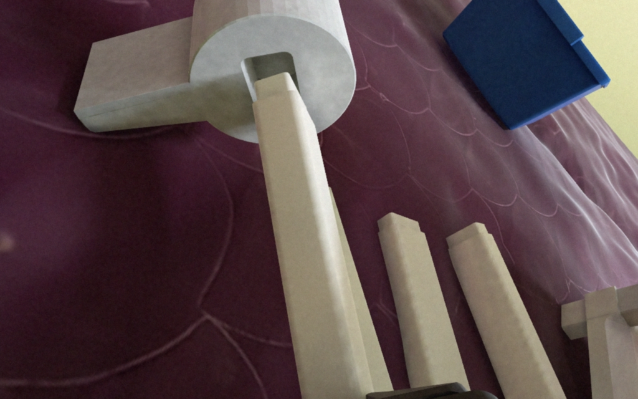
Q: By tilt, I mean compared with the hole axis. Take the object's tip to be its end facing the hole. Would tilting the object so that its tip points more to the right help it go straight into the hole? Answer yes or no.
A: yes
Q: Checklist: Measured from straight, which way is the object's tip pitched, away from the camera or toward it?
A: The tip is pitched 13.4° toward the camera.
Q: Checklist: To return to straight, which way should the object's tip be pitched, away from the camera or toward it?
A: The tip should be pitched 13.4° away from the camera.
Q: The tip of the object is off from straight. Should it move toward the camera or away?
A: away
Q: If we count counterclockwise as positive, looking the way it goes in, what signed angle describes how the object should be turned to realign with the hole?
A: -8.5°
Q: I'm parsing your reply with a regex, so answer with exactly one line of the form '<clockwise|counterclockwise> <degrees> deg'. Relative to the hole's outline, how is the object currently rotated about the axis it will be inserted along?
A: counterclockwise 8.5 deg
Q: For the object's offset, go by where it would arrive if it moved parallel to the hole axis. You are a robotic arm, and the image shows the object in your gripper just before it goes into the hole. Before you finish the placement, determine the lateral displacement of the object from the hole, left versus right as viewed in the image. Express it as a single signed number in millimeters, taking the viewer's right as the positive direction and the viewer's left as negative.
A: +3.2 mm
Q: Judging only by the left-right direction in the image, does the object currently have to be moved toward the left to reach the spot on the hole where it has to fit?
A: Yes
